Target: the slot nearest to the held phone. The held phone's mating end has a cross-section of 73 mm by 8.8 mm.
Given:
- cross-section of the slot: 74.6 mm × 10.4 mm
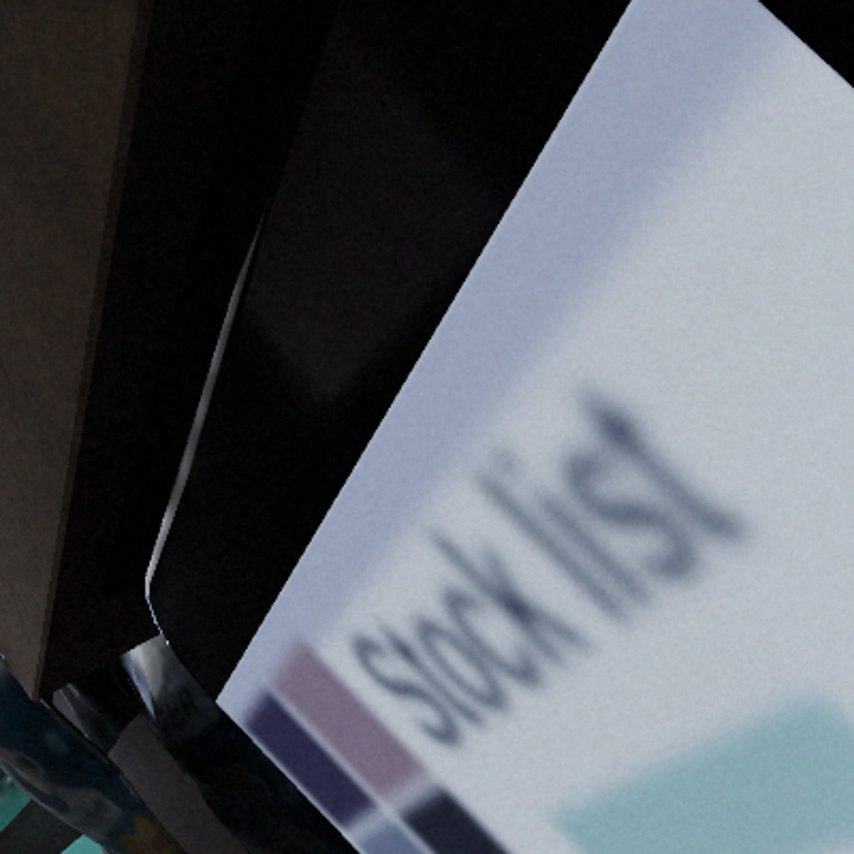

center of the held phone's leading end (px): (252, 340)
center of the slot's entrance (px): (239, 337)
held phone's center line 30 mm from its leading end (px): (593, 683)
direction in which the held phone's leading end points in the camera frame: [-0.71, -0.70, 0.06]
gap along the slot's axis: 2 mm
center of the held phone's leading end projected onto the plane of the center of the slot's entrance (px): (232, 315)
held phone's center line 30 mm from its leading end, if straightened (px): (554, 731)
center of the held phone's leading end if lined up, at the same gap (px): (257, 361)
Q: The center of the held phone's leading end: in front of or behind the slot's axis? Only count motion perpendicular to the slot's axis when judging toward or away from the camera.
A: in front
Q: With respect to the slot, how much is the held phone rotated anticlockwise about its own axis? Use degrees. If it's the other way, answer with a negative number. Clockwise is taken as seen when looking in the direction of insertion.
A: 1
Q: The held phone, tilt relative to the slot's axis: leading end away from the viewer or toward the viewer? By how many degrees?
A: toward, 4 deg
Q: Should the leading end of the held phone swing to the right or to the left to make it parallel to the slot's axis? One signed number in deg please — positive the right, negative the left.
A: 7
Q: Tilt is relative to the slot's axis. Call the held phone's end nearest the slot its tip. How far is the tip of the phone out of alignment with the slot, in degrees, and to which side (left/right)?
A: 7 degrees, left
